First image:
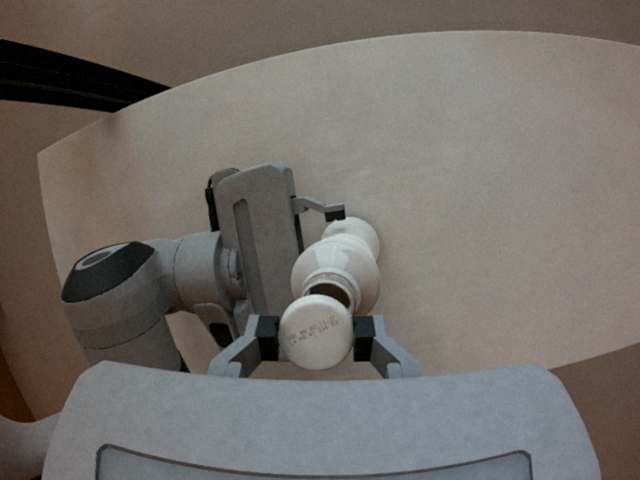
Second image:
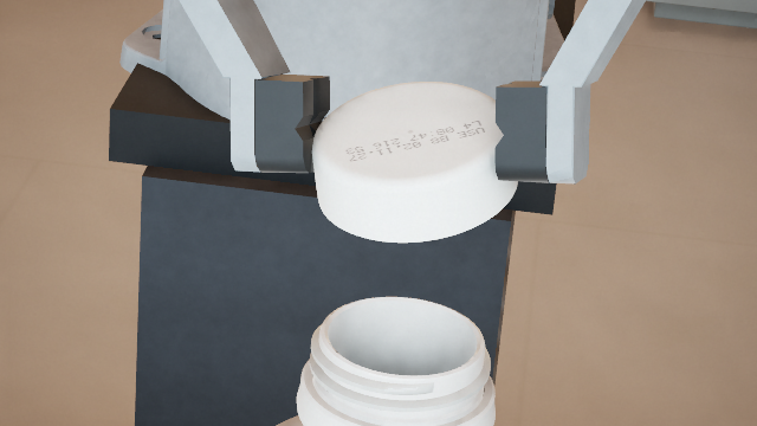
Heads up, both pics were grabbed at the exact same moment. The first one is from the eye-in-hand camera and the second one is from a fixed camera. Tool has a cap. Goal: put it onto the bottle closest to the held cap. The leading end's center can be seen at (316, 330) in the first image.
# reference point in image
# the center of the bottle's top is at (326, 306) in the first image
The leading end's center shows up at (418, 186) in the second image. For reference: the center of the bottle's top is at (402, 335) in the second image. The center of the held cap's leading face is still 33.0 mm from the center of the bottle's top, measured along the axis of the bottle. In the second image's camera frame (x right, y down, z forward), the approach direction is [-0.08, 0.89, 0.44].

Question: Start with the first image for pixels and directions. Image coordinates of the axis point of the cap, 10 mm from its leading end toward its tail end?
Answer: (316, 335)

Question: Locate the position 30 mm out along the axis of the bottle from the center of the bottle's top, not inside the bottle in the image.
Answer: (318, 327)

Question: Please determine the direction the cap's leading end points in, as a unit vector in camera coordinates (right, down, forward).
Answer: [0.02, -0.03, 1.00]

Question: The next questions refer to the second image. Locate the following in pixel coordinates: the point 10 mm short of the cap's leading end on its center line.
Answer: (412, 142)

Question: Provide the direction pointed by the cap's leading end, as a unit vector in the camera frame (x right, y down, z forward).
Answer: [0.11, 0.83, 0.55]

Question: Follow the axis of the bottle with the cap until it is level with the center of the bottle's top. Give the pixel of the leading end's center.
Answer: (403, 335)

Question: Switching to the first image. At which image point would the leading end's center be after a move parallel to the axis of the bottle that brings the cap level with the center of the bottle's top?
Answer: (326, 305)

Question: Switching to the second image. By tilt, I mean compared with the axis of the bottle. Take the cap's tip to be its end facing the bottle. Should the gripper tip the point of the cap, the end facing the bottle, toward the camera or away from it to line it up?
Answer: Toward the camera

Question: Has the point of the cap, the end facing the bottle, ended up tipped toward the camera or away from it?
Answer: Away from it

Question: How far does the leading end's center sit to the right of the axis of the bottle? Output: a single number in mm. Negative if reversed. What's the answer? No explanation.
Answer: 0

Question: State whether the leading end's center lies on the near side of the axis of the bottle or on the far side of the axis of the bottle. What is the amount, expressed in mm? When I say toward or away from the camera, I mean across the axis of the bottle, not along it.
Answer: 0 mm

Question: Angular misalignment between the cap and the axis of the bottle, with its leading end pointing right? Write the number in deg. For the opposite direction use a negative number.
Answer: 10.5

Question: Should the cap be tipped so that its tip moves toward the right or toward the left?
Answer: Its tip should move toward the left.

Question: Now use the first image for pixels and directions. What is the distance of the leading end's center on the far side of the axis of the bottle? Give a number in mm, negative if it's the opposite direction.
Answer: 0
